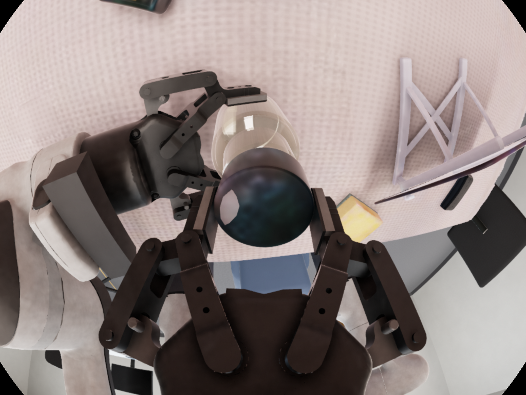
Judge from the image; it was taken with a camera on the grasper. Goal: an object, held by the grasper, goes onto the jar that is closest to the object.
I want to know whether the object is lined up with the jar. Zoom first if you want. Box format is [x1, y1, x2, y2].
[190, 90, 320, 220]
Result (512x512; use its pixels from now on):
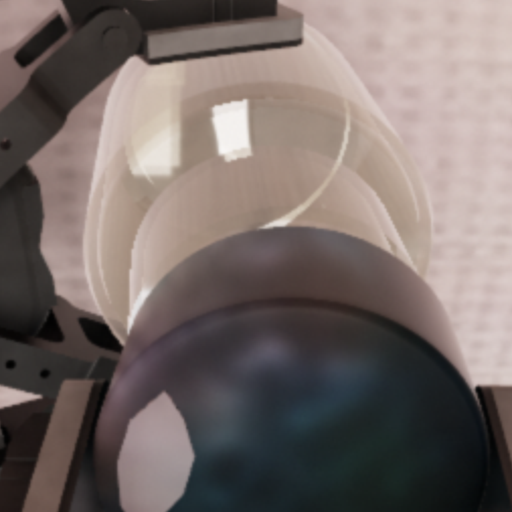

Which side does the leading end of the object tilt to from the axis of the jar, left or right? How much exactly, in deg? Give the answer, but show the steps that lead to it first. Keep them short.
Leading end at (292, 385)
20 mm back along its center line: (291, 453)
If it were straight, that would be at (309, 464)
The difference has a component of 15.1 px left
At about 6.4 px/mm, that's 15.1 / 6.4 = 2.4 mm
Its rear end leans asin(2.4 / 20) = 7° that way, so its leading end points right
Final answer: Right, 7 deg

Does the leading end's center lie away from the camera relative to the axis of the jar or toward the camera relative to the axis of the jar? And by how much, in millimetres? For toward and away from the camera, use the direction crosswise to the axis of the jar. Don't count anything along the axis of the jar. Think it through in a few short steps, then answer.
Leading end at (292, 385), jar at (281, 344)
Gap along the axis ≈ 8.3 mm
Pushed straight on, it lands at (286, 357)
Its miss has a component of 13.9 px away from the camera
Scale that way ≈ 4.42 px/mm
Offset = 13.9 / 4.42 = 3.1 mm
Final answer: Away, 3.1 mm

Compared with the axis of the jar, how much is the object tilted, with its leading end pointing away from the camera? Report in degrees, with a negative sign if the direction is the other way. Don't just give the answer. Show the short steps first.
If it were straight, the object would be seen about 39° from end-on
It's seen about 31° from end-on
Its rear end leans 39 - 31 = 8° toward the camera, so its leading end points away from the camera
Final answer: 8

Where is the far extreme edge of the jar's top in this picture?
(305, 454)

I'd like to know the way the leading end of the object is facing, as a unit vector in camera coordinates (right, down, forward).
[0.01, -0.56, 0.83]

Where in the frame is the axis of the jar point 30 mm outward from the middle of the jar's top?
(306, 457)

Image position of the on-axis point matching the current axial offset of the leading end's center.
(287, 372)
